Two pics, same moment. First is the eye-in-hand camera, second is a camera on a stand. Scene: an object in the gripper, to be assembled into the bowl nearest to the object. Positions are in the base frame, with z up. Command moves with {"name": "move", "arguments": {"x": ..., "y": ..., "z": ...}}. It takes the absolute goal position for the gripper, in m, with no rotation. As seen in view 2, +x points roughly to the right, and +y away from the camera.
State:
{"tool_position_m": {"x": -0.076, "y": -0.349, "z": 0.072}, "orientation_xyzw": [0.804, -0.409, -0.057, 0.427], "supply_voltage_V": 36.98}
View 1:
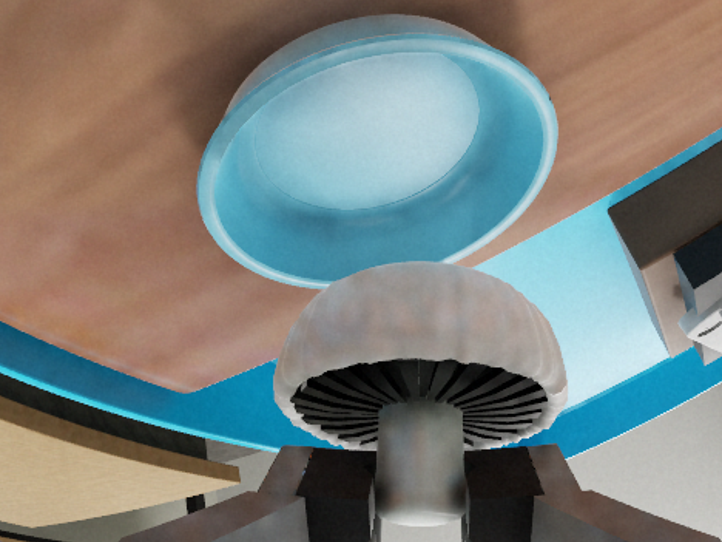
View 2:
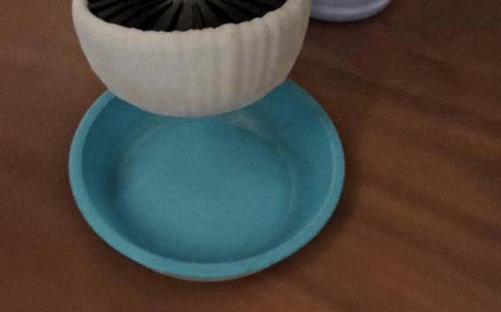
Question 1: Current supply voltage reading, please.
36.98 V
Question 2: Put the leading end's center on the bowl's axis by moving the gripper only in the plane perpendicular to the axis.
{"name": "move", "arguments": {"x": -0.074, "y": -0.347, "z": 0.072}}
